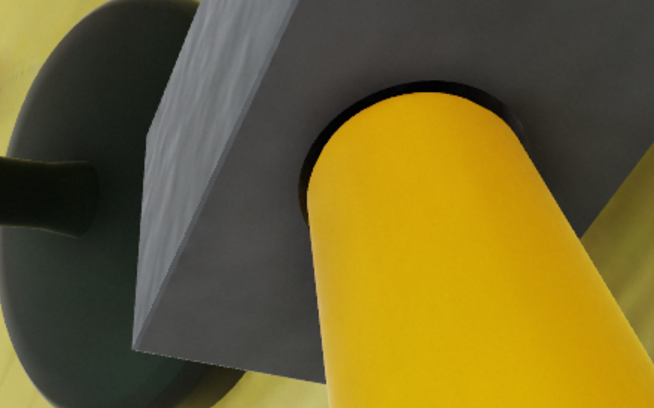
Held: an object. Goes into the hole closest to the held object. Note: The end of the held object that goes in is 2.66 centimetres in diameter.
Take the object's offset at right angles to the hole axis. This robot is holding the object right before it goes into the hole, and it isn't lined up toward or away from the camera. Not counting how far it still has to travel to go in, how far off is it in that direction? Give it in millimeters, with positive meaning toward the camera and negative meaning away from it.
+2.5 mm
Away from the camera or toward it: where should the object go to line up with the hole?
Away from it
